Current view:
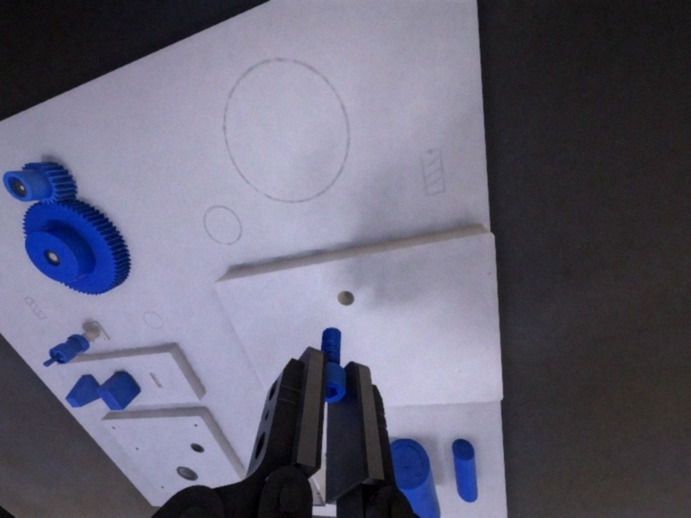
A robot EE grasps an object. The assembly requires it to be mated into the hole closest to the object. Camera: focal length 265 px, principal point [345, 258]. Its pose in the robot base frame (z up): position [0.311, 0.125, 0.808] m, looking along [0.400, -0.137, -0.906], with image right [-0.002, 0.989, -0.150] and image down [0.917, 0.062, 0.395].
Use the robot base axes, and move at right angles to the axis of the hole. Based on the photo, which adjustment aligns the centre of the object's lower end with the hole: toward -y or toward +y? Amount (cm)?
+y, 0.22 cm

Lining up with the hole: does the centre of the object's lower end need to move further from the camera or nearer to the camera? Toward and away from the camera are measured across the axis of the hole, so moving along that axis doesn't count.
nearer

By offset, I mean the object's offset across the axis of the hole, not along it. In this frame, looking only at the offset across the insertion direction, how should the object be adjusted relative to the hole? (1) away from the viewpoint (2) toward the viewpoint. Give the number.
2

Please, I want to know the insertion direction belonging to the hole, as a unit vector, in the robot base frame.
[0.00, 0.00, -1.00]

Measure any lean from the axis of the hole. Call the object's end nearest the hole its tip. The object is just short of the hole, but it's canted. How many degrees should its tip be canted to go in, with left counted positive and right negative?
-9°

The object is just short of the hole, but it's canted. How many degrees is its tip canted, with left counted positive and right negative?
+9°

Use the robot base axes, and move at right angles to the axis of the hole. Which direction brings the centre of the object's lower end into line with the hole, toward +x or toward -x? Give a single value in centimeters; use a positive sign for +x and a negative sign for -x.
-0.16

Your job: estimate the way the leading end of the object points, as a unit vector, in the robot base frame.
[-0.13, -0.13, -0.98]

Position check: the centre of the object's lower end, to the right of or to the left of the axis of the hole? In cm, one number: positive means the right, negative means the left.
-0.18

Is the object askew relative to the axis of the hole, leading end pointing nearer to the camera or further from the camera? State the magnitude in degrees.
nearer, 6 degrees

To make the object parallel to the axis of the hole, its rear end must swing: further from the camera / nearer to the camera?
nearer

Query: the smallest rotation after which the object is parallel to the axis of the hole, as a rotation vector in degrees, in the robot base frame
[8, -8, 0]
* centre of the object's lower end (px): [331, 333]
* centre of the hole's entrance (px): [345, 298]
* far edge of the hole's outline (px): [343, 305]
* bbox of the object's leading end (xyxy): [322, 326, 341, 339]
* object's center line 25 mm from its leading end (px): [327, 384]
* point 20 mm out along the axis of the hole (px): [339, 320]
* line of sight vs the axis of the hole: 33 degrees
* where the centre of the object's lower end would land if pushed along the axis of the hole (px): [341, 300]
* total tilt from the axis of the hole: 11 degrees
